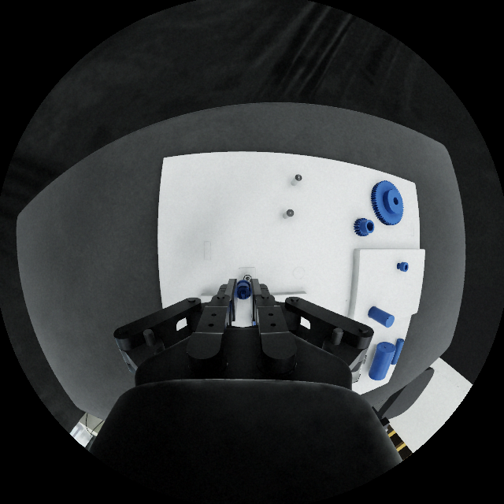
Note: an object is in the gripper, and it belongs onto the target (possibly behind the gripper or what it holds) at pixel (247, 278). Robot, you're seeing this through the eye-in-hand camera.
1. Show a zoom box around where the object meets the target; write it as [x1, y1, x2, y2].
[180, 250, 280, 350]
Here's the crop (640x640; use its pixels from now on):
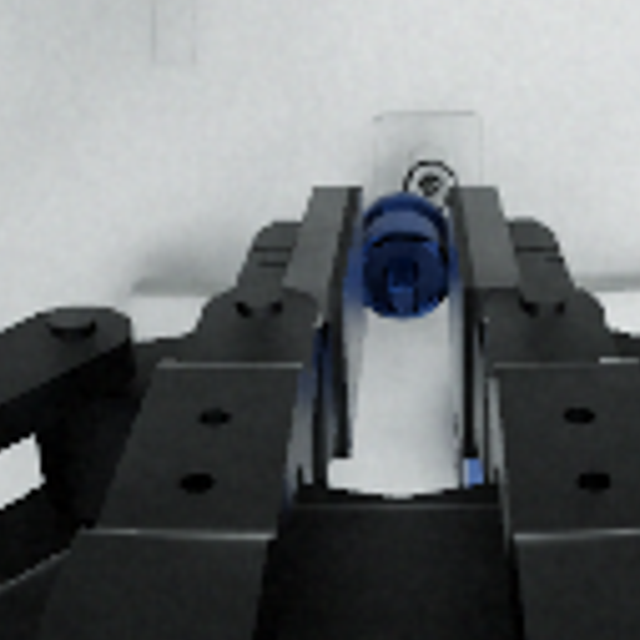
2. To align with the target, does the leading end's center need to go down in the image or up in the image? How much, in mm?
Up, 5.8 mm
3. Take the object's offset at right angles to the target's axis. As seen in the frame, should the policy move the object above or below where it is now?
Above
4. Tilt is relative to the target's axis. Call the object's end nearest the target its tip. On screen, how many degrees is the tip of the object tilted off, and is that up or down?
7°, up
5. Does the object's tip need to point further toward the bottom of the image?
Yes
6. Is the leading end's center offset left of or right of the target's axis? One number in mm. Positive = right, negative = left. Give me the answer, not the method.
-4.2
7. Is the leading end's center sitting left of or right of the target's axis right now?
Left
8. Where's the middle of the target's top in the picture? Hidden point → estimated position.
(430, 187)
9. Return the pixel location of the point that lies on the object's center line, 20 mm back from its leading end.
(401, 292)
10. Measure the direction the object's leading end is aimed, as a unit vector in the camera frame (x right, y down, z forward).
[-0.03, -0.17, 0.98]
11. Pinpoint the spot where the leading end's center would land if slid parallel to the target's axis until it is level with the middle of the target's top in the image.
(403, 224)
